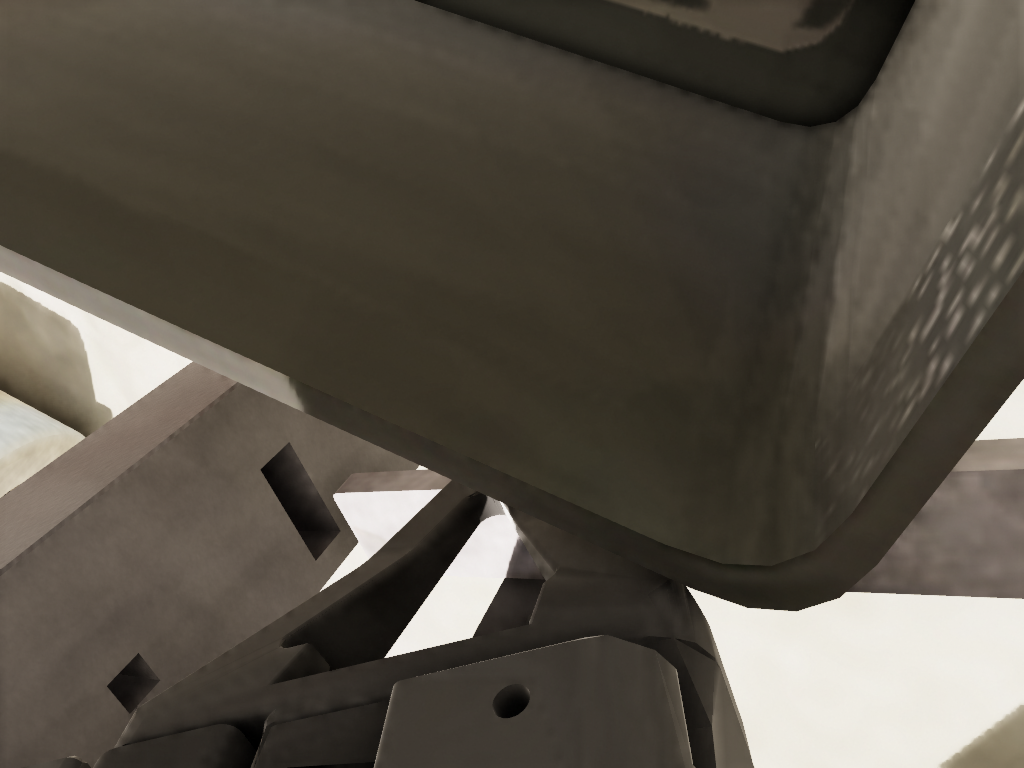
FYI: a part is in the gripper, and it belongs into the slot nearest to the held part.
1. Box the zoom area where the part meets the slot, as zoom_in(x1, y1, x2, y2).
zoom_in(190, 350, 600, 760)
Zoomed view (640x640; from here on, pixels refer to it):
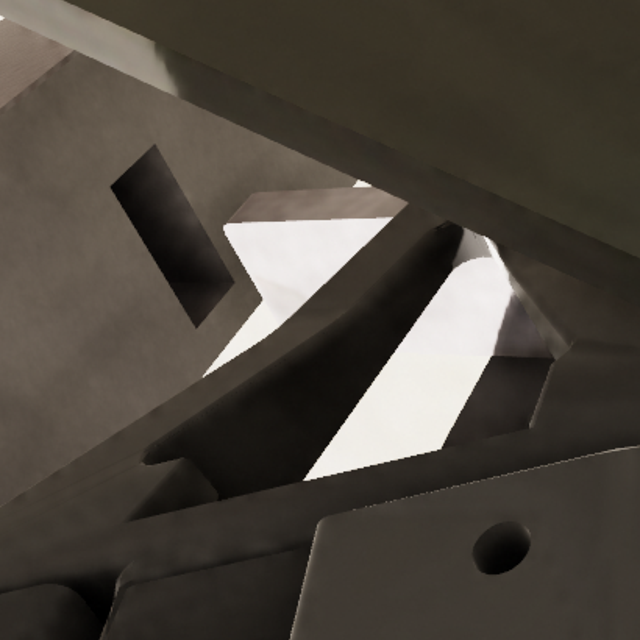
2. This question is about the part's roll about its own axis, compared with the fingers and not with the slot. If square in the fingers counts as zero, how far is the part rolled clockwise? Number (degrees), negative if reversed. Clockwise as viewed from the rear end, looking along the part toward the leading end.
-0.5
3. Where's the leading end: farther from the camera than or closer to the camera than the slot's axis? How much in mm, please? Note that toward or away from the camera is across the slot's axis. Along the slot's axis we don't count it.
2.4 mm farther
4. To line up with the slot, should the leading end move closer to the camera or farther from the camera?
Closer
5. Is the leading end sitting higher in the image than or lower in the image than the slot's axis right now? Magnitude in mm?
5.5 mm lower
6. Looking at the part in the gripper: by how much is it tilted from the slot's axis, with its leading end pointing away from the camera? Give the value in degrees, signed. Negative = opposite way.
0.7
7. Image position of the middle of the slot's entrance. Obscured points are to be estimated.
(175, 237)
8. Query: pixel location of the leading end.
(269, 271)
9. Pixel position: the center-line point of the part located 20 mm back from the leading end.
(377, 271)
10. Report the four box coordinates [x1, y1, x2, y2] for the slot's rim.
[109, 143, 235, 329]
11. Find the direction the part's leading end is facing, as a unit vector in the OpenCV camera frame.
[-0.85, 0.10, 0.52]
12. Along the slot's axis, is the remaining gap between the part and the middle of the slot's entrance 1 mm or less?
No
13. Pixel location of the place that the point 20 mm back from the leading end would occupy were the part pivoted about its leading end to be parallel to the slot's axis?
(378, 270)
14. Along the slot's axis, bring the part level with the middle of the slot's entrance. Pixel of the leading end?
(186, 272)
